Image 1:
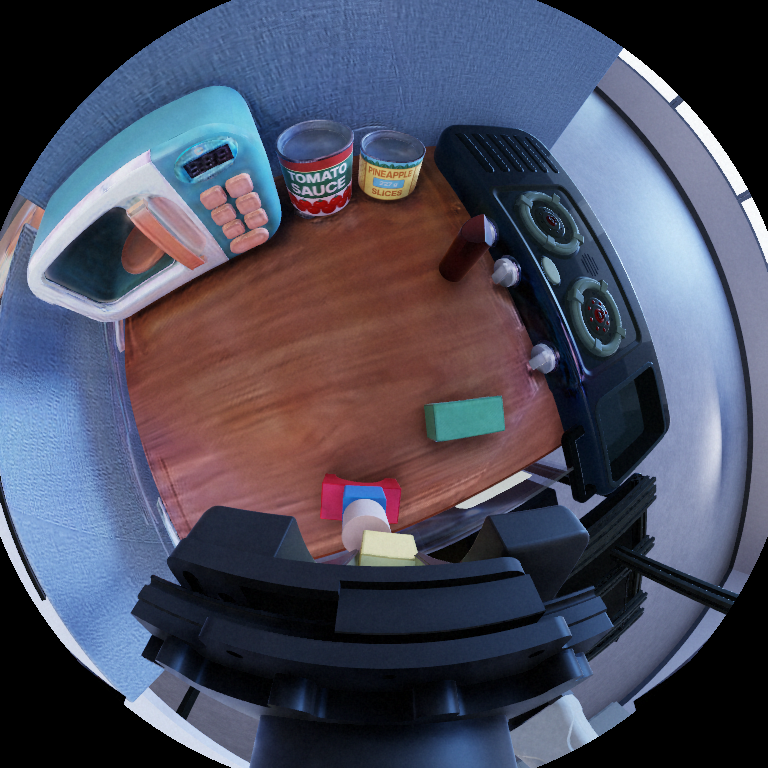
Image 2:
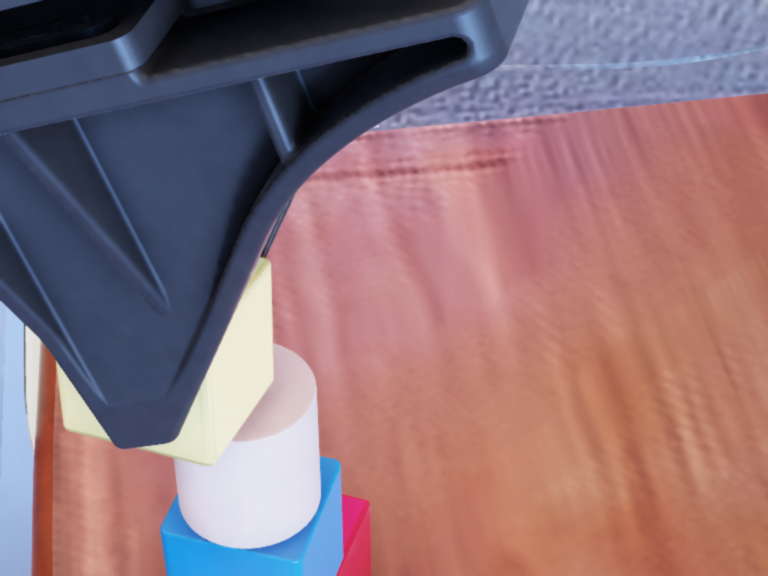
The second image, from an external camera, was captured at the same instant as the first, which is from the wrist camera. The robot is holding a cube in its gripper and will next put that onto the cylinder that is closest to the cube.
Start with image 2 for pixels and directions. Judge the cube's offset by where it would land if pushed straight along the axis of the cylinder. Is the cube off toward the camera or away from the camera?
toward the camera
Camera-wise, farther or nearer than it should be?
Nearer
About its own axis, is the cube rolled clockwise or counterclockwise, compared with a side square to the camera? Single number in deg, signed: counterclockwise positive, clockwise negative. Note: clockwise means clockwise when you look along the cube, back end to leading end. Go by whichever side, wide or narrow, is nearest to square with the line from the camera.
-28
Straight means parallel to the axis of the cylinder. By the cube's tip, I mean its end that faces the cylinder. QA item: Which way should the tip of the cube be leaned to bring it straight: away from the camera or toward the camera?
The tip should be leaned 6° away from the camera.
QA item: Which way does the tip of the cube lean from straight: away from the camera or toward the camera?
The tip leans 6° toward the camera.
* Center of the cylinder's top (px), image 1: (366, 537)
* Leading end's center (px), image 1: (384, 554)
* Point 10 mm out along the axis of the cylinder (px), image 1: (367, 545)
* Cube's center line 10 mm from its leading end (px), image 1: (384, 563)
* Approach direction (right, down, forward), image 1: [-0.11, 0.08, 0.99]
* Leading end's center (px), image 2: (171, 404)
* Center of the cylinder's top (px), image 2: (241, 388)
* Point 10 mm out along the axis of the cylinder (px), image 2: (238, 350)
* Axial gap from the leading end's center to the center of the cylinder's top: 3.0 mm
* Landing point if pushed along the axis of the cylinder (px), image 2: (172, 416)
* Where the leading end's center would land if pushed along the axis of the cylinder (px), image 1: (384, 552)
